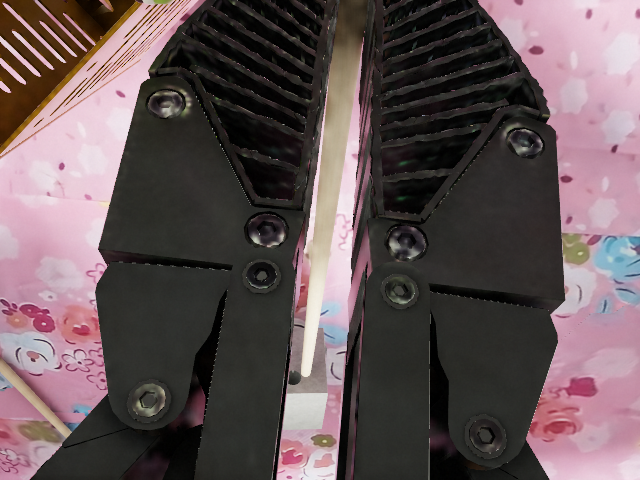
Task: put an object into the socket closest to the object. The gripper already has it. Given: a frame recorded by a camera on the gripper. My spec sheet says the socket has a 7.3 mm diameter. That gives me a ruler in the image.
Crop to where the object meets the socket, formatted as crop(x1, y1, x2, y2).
crop(250, 320, 350, 420)
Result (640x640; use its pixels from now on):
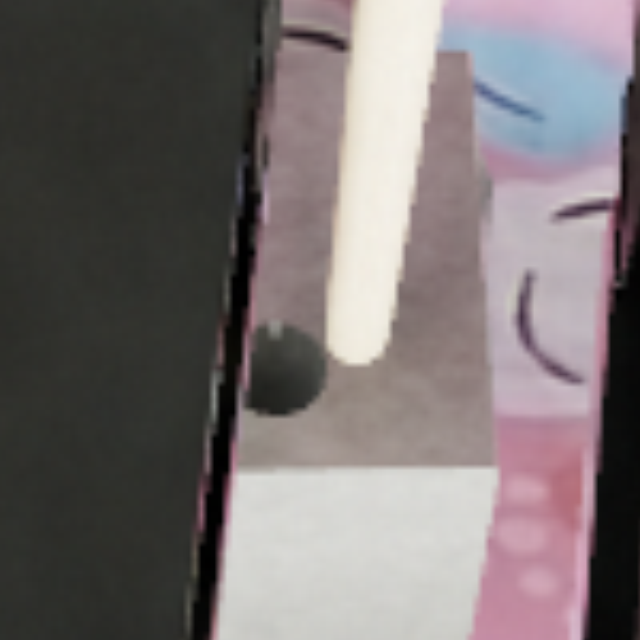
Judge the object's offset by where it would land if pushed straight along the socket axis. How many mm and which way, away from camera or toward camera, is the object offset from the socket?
1.9 mm away from the camera.
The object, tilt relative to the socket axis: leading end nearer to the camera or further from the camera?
Further
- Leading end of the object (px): (355, 341)
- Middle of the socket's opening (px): (276, 369)
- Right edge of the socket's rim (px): (327, 373)
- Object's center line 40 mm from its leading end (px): (387, 87)
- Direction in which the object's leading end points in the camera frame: [-0.07, 0.58, 0.81]
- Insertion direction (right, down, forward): [-0.07, 0.63, 0.77]
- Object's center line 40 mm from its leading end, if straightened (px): (385, 53)
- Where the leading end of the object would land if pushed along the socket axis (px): (354, 351)
